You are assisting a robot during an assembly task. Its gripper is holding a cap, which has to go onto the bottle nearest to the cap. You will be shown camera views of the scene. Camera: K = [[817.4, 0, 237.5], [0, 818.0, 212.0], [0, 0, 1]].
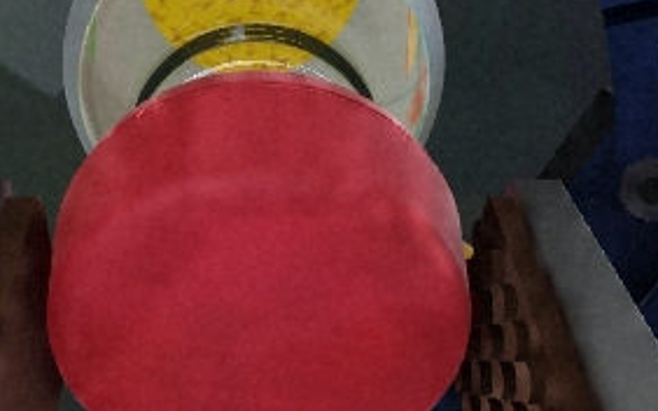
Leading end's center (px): (256, 226)
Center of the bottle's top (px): (255, 178)
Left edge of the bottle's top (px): (126, 181)
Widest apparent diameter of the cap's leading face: 360 px
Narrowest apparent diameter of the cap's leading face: 289 px
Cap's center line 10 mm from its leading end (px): (257, 290)
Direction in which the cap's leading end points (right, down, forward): [0.01, -0.59, 0.81]
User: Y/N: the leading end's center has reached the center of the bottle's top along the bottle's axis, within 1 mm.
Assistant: No
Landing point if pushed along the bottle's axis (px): (255, 181)
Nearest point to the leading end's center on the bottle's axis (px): (256, 223)
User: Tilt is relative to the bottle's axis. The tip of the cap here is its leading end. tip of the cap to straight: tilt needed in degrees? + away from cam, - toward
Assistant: +9°
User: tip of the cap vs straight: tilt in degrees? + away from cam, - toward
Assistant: -9°
